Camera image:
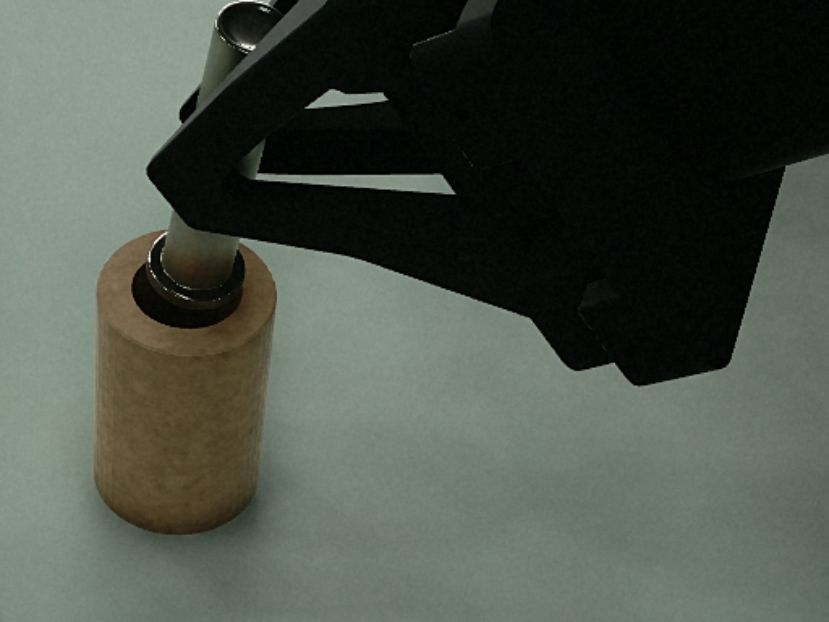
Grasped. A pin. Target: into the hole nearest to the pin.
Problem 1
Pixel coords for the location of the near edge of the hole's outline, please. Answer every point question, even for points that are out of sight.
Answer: (184, 328)

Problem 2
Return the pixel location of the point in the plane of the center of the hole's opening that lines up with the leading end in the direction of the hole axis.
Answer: (194, 278)

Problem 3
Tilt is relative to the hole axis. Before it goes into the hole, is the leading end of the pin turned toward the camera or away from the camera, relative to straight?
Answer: away

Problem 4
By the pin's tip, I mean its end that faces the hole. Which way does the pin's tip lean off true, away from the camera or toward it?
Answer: Away

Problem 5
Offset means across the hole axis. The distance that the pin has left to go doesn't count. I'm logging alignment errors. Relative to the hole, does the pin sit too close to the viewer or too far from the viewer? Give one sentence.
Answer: It sits too far from the viewer.

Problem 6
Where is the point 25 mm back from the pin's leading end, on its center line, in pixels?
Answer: (216, 181)

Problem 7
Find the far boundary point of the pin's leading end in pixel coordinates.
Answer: (197, 236)

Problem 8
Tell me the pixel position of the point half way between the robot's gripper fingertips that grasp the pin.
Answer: (184, 167)

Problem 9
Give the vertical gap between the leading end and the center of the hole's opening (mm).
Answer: 1.4

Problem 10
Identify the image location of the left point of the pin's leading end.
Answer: (145, 266)

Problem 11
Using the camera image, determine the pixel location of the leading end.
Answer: (194, 273)

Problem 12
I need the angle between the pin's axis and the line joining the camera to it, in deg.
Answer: 41

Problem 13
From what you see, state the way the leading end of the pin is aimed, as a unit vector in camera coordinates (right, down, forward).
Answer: [-0.23, 0.62, 0.75]

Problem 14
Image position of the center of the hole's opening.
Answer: (187, 288)

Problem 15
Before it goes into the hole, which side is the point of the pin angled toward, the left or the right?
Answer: It's angled toward the left.
